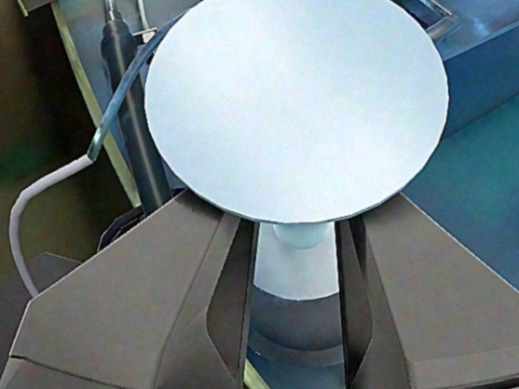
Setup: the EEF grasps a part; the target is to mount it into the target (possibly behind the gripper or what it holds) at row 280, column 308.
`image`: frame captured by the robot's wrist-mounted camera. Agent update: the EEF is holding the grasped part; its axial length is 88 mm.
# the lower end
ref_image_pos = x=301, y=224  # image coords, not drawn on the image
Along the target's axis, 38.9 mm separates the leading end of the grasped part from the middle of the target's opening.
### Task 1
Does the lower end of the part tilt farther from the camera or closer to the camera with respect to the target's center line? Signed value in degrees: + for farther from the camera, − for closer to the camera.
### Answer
+5
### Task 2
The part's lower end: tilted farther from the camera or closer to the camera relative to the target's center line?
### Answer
Farther
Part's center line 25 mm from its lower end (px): x=301, y=200
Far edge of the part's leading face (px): x=304, y=155
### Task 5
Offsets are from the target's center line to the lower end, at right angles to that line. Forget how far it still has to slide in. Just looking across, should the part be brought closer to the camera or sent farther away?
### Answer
closer
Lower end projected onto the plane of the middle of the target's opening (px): x=301, y=256
